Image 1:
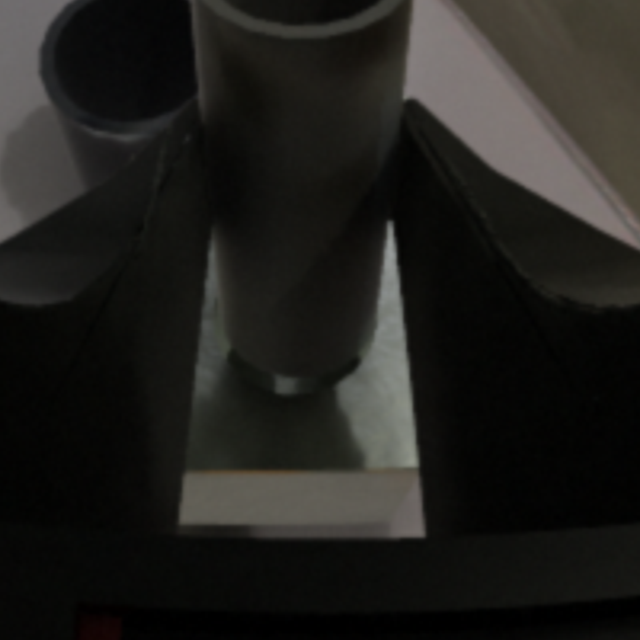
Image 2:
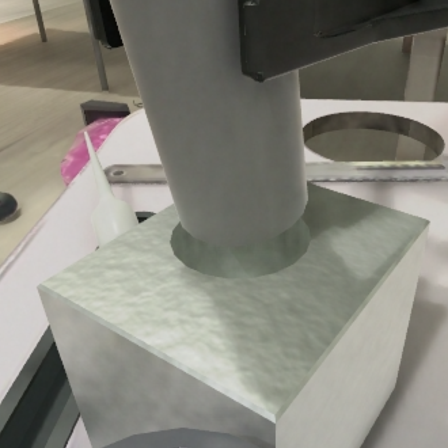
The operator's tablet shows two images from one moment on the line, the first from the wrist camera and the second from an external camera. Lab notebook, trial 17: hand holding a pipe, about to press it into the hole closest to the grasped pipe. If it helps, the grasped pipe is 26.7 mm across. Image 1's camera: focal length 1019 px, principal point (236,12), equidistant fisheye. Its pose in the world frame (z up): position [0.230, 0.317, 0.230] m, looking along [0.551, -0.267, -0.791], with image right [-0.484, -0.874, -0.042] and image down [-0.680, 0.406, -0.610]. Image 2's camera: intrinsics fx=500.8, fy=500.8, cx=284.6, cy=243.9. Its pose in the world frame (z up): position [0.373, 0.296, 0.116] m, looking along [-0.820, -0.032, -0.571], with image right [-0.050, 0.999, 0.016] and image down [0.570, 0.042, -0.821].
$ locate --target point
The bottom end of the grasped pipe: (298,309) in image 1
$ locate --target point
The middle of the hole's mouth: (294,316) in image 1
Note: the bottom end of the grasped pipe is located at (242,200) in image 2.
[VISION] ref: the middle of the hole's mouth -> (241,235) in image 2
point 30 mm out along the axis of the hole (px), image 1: (296,248)
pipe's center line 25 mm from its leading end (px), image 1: (299,223)
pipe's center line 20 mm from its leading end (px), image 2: (225,113)
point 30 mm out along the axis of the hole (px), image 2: (235,94)
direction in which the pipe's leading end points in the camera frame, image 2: [0.09, 0.71, 0.70]
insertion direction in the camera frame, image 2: [-0.02, 0.82, 0.57]
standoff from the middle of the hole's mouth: 7.5 mm
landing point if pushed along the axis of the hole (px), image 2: (243,230)
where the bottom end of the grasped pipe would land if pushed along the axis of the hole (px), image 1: (297,324)
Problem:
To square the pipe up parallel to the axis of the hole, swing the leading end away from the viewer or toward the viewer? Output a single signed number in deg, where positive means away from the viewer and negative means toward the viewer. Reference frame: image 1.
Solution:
+11
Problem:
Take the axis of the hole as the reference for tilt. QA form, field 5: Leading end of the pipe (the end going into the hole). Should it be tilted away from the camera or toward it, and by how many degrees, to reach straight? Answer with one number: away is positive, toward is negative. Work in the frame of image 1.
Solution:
11°
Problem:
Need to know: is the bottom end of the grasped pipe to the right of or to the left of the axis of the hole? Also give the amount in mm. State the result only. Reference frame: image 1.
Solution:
0.6 mm right
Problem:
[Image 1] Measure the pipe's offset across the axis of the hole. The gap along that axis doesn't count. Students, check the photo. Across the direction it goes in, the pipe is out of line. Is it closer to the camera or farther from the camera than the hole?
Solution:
Closer
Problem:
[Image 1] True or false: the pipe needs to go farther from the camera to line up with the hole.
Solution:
True
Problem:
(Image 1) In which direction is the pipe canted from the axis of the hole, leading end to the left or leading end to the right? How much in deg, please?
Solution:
0°
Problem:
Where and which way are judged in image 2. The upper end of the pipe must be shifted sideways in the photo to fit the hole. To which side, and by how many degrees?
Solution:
Right, 7°
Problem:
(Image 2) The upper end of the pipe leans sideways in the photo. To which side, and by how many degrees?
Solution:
Left, 7°
